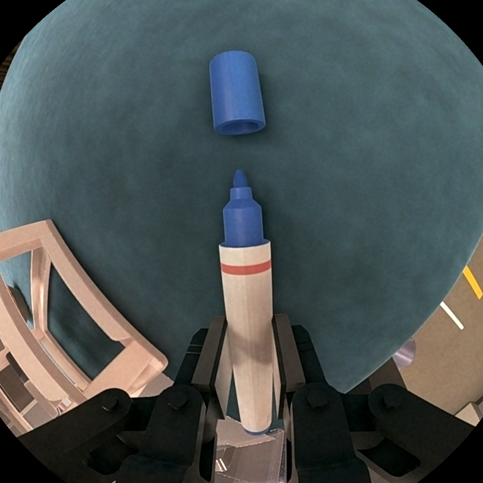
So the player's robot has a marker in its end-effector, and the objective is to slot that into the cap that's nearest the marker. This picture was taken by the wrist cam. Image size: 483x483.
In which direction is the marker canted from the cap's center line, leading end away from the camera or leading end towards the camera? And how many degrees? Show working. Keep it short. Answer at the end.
Leading end at (239, 169)
50 mm back along its center line: (248, 305)
If it were straight, that would be at (251, 300)
The difference has a component of 5.0 px towards the camera
At about 1.29 px/mm, that's 5.0 / 1.29 = 3.9 mm
Its rear end leans asin(3.9 / 50) = 4° that way, so its leading end points away from the camera
=> Away, 4 degrees
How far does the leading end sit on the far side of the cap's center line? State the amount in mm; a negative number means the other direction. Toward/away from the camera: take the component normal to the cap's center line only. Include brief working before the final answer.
Leading end at (239, 169), cap at (239, 128)
Gap along the axis ≈ 16.4 mm
Pushed straight in, it lands at (234, 125)
Its miss has a component of 3.1 px towards the camera
Scale that way ≈ 0.83 px/mm
Offset = 3.1 / 0.83 = 3.7 mm
=> -3.7
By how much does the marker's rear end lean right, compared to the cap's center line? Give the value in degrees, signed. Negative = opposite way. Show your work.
Leading end at (239, 169)
50 mm back along its center line: (248, 305)
If it were straight, that would be at (251, 300)
The difference has a component of 3.2 px left
At about 2.56 px/mm, that's 3.2 / 2.56 = 1.2 mm
Its rear end leans asin(1.2 / 50) = 1° that way, so its leading end points right
=> -1
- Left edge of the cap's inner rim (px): (221, 130)
